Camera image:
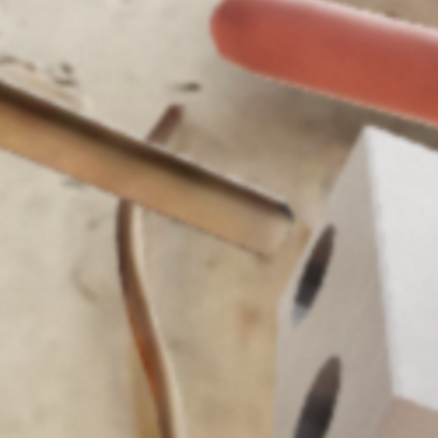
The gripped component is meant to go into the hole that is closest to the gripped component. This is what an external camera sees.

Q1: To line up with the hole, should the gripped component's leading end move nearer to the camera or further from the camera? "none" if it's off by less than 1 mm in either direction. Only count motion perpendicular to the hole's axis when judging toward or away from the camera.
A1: further

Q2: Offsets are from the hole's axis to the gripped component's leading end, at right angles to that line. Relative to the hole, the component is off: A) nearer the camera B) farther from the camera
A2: A

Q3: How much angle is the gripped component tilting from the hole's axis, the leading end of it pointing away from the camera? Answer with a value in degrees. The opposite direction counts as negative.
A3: 5

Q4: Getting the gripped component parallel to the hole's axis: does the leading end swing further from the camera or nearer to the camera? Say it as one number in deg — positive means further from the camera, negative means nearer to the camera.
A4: -5

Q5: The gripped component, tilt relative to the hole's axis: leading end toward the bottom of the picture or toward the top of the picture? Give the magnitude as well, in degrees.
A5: 2° down

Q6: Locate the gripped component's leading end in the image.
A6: [283, 233]

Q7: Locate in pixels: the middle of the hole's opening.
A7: [312, 274]

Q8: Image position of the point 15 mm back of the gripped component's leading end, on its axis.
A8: [135, 170]

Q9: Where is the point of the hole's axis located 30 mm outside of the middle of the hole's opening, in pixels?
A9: [22, 163]

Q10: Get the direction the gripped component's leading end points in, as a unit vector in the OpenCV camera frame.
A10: [0.88, 0.41, 0.25]

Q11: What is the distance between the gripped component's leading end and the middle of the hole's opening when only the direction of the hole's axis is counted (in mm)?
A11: 5.4

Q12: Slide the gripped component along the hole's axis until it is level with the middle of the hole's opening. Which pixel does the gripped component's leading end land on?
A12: [336, 253]
